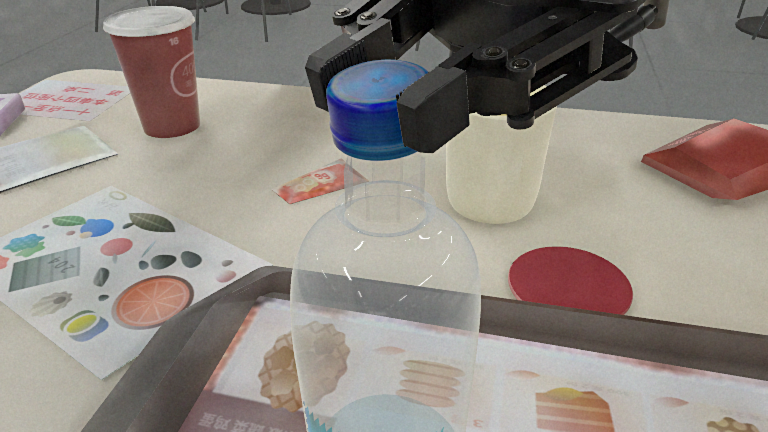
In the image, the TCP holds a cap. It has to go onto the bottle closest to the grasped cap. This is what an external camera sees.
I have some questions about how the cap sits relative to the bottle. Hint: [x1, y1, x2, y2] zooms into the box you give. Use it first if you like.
[300, 50, 490, 240]
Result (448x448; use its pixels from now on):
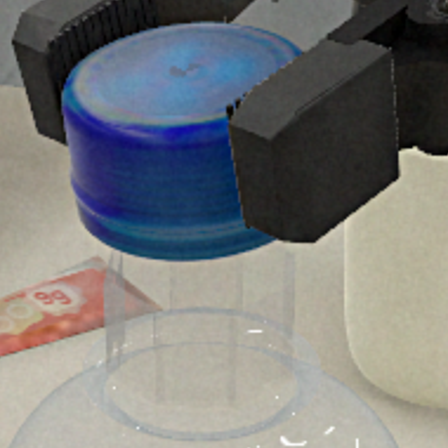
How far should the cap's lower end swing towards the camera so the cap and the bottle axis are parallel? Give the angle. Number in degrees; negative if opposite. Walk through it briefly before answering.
If it were straight, the cap would be seen about 64° from end-on
It's seen about 59° from end-on
Its top leans 64 - 59 = 5° nearer to the camera, so its lower end points further from the camera
Answer: 5
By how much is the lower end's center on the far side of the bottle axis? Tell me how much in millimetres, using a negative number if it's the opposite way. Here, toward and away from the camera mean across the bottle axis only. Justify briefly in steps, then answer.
Lower end at (199, 195), bottle at (200, 269)
Gap along the axis ≈ 9.3 mm
Pushed straight on, it lands at (199, 259)
Its miss has a component of 9.8 px further from the camera
Scale that way ≈ 3.66 px/mm
Offset = 9.8 / 3.66 = 2.7 mm
Answer: 2.7
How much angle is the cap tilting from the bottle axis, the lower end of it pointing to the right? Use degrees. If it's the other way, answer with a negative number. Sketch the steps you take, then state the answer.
Lower end at (199, 195)
10 mm back along its center line: (191, 125)
If it were straight, that would be at (198, 121)
The difference has a component of 7.0 px to the left
At about 8.09 px/mm, that's 7.0 / 8.09 = 0.9 mm
Its top leans asin(0.9 / 10) = 5° that way, so its lower end points to the right
Answer: 5
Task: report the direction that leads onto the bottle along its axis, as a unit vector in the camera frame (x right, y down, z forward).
[0.01, 0.83, 0.55]
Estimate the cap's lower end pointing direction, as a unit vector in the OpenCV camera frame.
[0.09, 0.78, 0.62]
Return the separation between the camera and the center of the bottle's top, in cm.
18.6 cm
